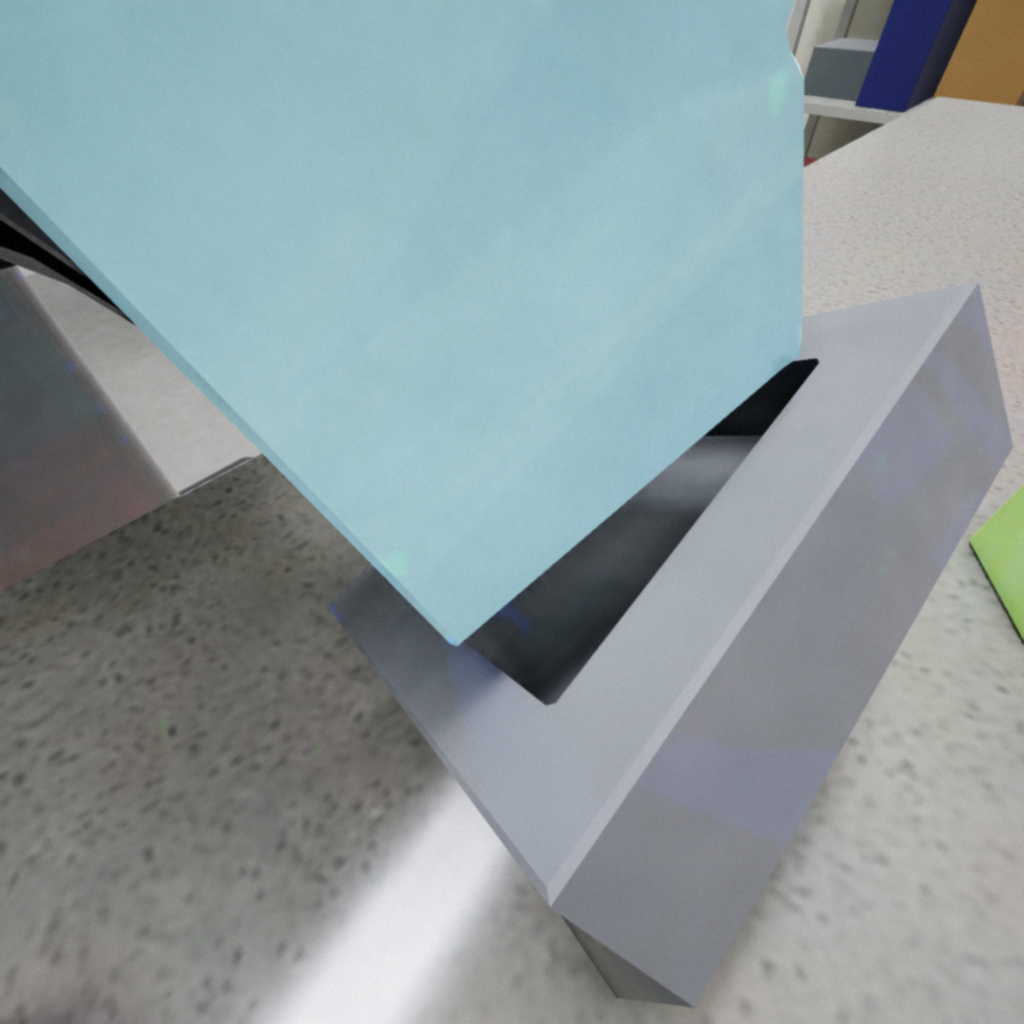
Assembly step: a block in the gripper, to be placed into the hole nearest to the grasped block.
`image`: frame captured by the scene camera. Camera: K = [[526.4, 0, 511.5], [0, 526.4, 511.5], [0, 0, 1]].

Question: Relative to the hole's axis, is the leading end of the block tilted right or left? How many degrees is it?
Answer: 8° left

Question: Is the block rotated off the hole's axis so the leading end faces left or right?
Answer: left

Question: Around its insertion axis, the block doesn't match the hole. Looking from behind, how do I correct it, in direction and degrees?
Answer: Counter-clockwise by 11°

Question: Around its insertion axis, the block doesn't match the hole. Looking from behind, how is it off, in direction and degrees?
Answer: Clockwise by 11°

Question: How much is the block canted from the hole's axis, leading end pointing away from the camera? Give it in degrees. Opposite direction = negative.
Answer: 17

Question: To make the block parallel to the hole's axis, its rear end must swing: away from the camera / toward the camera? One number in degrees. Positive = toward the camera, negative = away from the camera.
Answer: -17

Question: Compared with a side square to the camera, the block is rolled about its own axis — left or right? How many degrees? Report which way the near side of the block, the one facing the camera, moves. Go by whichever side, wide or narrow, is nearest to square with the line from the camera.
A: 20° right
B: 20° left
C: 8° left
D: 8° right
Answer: A

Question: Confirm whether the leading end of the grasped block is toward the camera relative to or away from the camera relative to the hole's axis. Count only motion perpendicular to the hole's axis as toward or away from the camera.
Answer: toward
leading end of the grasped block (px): [514, 411]
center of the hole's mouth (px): [559, 489]
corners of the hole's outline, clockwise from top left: [563, 391], [823, 357], [550, 709], [382, 578]
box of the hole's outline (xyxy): [382, 357, 823, 709]
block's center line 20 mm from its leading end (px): [455, 290]
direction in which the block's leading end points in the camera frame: [0.37, 0.63, 0.69]
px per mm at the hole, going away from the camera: 2.7
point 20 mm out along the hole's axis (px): [490, 395]
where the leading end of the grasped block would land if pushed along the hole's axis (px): [570, 489]
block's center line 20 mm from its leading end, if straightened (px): [430, 295]
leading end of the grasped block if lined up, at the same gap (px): [504, 414]
